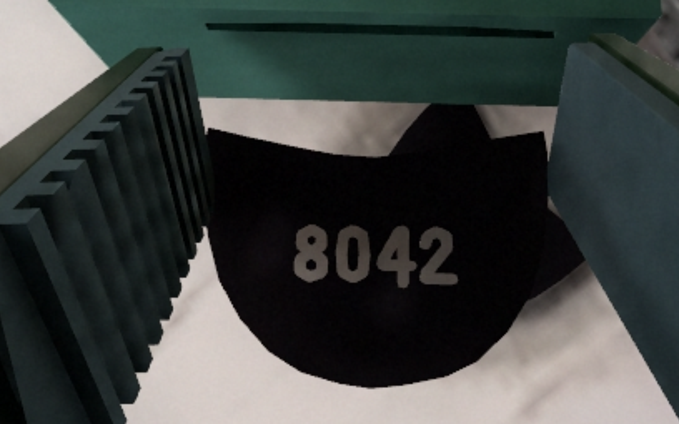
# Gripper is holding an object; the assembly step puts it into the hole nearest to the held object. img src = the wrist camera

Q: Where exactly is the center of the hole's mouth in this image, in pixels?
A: (380, 29)
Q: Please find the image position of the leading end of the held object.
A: (375, 127)
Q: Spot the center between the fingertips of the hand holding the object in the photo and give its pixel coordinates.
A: (376, 125)
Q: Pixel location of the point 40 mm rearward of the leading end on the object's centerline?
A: (368, 386)
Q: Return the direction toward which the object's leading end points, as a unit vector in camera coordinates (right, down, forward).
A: [0.03, -1.00, 0.07]
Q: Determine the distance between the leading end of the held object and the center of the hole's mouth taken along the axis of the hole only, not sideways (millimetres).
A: 14.4 mm
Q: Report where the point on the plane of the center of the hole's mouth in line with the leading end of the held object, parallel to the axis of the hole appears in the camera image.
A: (377, 44)
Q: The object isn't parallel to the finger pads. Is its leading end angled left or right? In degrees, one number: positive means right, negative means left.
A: 3
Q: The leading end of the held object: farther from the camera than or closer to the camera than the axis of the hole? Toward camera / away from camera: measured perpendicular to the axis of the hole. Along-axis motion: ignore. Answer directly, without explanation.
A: Farther
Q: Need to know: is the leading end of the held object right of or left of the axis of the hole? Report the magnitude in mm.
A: Left, 0.3 mm
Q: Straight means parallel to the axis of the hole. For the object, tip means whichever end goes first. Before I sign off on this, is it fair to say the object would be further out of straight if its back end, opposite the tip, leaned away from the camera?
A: Yes
